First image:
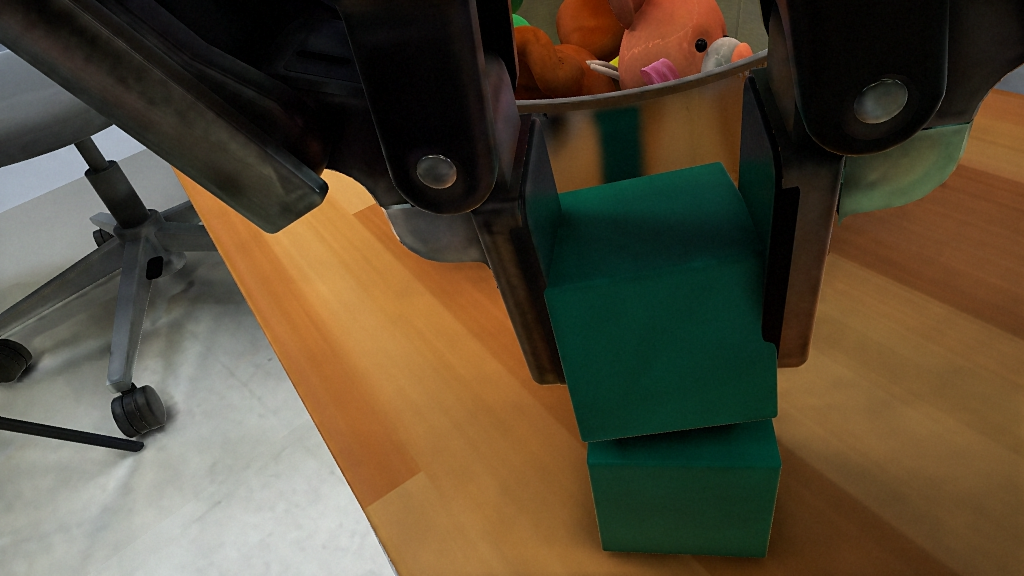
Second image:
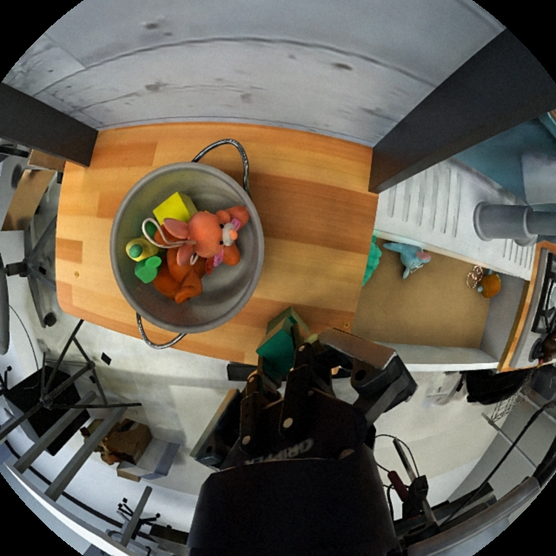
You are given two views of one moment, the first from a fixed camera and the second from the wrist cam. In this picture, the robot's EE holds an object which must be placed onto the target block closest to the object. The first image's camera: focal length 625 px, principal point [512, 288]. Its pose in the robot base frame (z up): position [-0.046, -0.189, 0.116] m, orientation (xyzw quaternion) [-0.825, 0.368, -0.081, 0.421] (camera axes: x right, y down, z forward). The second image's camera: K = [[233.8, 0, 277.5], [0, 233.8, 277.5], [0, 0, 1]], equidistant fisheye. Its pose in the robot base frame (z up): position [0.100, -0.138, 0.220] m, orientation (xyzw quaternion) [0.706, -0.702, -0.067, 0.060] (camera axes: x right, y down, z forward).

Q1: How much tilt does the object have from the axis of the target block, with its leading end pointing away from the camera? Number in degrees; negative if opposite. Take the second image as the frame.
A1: 2.9

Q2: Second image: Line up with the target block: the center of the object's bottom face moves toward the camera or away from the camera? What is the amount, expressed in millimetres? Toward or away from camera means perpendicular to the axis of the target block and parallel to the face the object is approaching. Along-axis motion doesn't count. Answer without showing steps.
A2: 0 mm

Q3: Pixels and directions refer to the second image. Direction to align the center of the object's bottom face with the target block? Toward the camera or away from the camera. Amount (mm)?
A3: 0 mm

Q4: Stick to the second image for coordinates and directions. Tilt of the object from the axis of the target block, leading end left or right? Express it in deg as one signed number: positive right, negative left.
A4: 7.4

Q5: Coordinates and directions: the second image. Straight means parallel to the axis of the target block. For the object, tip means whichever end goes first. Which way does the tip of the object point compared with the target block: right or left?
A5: Right

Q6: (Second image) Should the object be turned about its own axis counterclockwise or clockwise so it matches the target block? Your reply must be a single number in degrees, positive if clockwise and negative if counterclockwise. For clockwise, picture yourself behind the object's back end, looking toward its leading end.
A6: 6.8

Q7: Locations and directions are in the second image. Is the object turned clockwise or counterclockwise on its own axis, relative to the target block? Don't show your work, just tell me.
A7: counterclockwise

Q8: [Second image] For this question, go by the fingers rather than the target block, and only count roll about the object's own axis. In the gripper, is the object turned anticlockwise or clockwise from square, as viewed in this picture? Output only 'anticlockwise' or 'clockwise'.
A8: anticlockwise

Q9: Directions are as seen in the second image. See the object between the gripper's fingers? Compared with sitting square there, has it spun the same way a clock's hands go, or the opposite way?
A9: It has spun the opposite way to a clock's hands, by 6.0°.
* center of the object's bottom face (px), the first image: [663, 368]
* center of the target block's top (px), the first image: [675, 390]
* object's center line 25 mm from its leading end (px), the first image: [644, 242]
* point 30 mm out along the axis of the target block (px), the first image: [673, 252]
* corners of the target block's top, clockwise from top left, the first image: [593, 332], [753, 328], [782, 467], [585, 463]
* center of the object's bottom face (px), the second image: [286, 339]
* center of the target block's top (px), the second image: [288, 337]
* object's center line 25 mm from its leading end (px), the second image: [282, 351]
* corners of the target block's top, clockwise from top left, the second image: [265, 334], [291, 315], [311, 339], [285, 357]
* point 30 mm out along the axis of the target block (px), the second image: [290, 353]
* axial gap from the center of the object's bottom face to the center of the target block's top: 4 mm
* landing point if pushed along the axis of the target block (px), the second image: [285, 337]
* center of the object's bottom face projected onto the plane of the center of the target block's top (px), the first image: [663, 383]

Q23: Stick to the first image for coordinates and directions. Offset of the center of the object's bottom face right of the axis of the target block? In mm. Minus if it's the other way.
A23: -2
